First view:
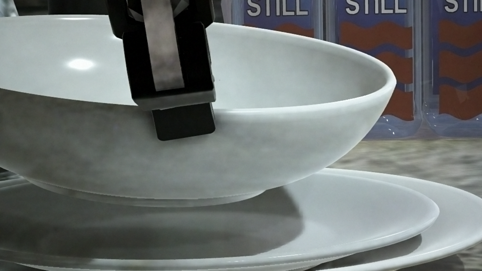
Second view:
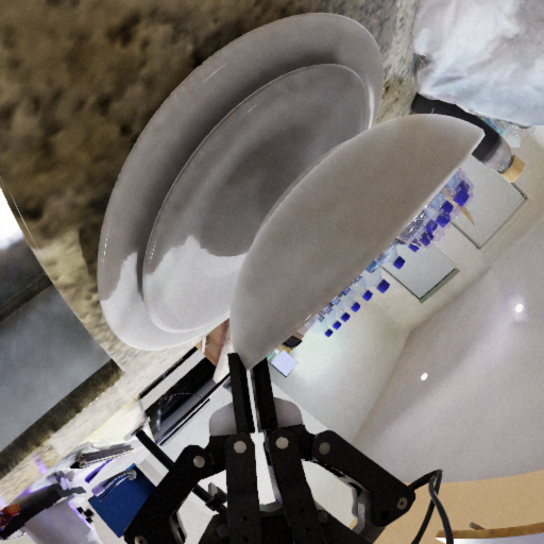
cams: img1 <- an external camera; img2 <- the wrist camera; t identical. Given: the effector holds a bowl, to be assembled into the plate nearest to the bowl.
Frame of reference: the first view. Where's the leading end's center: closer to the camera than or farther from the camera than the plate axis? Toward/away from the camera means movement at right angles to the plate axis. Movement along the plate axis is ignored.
Farther
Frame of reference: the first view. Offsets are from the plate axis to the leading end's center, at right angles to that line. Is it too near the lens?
No
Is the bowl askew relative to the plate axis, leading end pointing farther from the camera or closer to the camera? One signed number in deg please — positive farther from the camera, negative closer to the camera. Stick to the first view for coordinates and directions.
+5.1
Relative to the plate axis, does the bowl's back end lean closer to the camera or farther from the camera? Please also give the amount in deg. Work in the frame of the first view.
5.1 deg closer
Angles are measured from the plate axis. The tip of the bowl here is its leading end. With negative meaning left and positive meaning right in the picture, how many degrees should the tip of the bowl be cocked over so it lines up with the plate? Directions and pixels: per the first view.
5.0°
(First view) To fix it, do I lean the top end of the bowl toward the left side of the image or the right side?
Left side
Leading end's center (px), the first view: (145, 173)
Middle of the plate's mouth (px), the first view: (184, 208)
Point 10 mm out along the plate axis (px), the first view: (183, 185)
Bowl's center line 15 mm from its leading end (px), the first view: (147, 139)
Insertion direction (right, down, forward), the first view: [0.02, 0.99, 0.14]
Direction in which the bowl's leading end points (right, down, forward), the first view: [-0.07, 0.97, 0.22]
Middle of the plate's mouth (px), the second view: (280, 217)
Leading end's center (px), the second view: (314, 202)
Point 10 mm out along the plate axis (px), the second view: (291, 226)
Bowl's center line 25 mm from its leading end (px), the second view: (341, 228)
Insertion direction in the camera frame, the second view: [-0.74, -0.63, 0.22]
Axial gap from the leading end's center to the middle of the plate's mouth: 13 mm
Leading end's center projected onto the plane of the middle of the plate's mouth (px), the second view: (299, 191)
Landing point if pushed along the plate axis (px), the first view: (145, 203)
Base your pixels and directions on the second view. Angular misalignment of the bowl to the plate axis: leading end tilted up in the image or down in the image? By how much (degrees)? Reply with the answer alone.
7.1 deg up
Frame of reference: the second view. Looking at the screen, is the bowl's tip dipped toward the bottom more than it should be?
No
